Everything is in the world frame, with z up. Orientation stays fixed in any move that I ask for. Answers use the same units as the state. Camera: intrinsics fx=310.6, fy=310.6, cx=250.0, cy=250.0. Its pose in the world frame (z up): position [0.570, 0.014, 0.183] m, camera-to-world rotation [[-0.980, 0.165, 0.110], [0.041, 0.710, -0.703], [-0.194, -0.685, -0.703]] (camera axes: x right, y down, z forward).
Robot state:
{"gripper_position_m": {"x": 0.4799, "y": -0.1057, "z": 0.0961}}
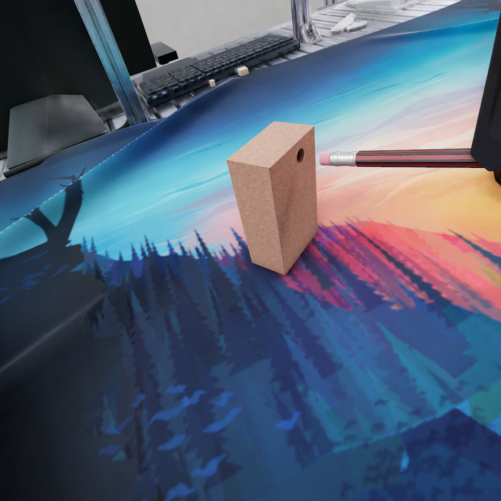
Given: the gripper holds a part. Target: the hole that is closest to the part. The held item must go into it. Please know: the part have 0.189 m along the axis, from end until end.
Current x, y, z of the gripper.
{"x": 0.4799, "y": -0.1057, "z": 0.0961}
